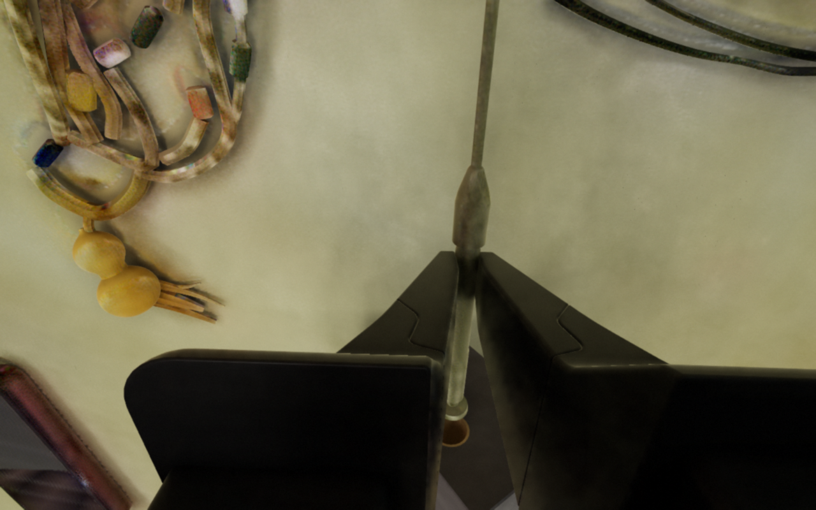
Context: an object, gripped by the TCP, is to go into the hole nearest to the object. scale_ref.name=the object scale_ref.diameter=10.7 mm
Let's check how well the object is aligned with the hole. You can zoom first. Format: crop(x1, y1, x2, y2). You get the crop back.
crop(370, 280, 580, 490)
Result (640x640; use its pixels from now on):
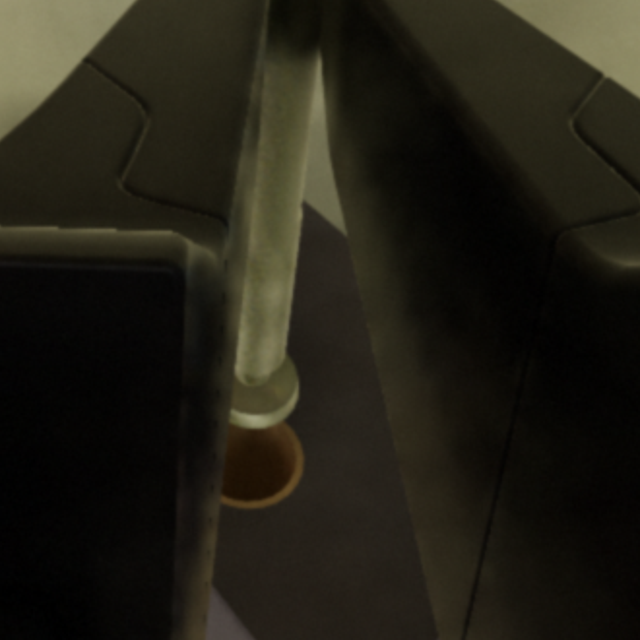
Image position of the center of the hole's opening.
(243, 454)
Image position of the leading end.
(249, 395)
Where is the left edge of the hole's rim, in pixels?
(191, 446)
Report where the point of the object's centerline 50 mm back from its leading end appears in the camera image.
(282, 66)
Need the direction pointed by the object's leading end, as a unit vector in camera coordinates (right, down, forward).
[0.00, 0.82, 0.57]
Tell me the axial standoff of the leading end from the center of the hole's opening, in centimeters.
1.25 cm
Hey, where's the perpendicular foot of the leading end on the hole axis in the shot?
(249, 384)
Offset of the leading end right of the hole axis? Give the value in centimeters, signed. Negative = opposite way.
0.01
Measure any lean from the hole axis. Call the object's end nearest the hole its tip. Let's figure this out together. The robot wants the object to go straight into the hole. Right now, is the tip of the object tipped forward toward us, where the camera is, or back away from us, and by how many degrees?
Back away from us, 4.7 degrees.
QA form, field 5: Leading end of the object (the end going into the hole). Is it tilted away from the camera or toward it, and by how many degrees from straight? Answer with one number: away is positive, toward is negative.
4.7°
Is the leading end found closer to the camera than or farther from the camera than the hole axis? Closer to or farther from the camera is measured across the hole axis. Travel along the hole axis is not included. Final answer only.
Closer
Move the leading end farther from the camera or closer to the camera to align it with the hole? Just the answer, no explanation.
Farther
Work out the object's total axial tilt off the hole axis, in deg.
4.8°
